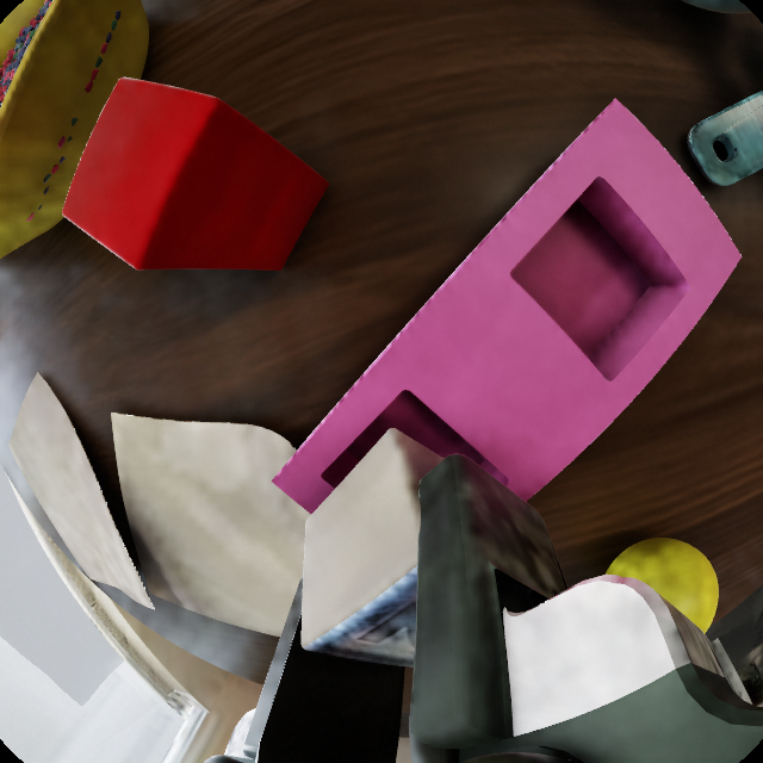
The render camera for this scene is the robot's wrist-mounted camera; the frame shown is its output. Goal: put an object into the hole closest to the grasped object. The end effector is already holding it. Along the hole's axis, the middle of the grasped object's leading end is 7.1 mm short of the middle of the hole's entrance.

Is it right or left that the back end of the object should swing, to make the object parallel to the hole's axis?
Left
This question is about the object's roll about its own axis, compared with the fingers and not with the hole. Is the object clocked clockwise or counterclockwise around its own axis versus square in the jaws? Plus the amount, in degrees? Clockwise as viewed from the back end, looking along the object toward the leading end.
1° counterclockwise
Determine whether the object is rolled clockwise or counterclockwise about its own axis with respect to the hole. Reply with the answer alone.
Counterclockwise
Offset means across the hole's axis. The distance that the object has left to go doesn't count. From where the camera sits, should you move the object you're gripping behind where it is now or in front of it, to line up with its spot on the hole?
In front
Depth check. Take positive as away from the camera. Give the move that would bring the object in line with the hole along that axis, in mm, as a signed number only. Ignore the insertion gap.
-2.0
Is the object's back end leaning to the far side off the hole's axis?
Yes
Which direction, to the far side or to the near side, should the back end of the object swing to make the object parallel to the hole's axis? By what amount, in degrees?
6° to the near side
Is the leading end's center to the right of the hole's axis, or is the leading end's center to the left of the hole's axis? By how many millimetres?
1.2 mm left
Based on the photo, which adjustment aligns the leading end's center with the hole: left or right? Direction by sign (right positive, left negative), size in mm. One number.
1.2
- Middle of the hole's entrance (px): x=413, y=480
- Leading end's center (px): x=402, y=506
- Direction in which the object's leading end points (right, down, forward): [-0.14, -0.39, 0.91]
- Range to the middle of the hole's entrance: 7.7 cm
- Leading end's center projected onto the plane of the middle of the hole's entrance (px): x=406, y=487
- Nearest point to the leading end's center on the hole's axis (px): x=410, y=499
